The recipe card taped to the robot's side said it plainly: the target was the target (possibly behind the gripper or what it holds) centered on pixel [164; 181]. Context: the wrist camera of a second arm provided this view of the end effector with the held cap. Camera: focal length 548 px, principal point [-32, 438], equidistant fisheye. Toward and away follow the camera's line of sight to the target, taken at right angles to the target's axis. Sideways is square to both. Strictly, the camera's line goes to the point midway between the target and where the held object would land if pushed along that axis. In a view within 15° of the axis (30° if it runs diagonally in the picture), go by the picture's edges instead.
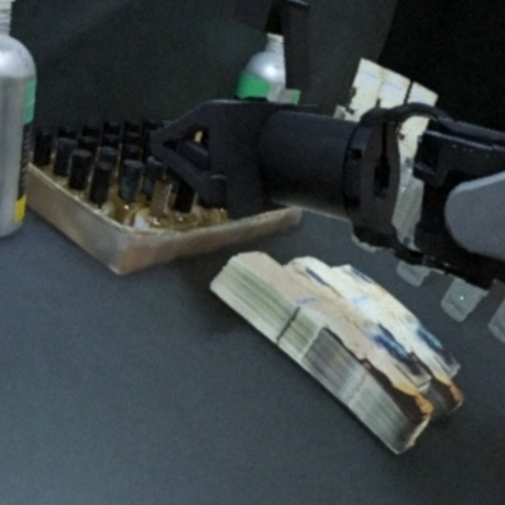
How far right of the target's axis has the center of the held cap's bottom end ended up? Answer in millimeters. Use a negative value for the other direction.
-4

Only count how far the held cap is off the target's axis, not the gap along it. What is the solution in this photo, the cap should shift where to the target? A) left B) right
B

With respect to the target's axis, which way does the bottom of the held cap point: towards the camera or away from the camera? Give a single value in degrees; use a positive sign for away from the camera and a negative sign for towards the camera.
2

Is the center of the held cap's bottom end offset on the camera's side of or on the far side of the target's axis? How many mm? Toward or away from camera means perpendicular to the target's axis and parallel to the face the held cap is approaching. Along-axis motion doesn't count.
Can't tell exactly from this view: probably between 8 mm to the camera's side and 6 mm to the far side. I'd look again from closer, or from another side.

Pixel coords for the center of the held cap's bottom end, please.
[163, 160]

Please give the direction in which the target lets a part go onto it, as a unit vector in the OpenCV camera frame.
[-0.02, 0.63, 0.78]

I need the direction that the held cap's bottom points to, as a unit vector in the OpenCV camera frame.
[-0.01, 0.60, 0.80]

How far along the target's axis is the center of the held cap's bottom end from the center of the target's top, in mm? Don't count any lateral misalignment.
15 mm

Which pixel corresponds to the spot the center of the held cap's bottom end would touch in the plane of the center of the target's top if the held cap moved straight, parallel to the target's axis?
[159, 179]
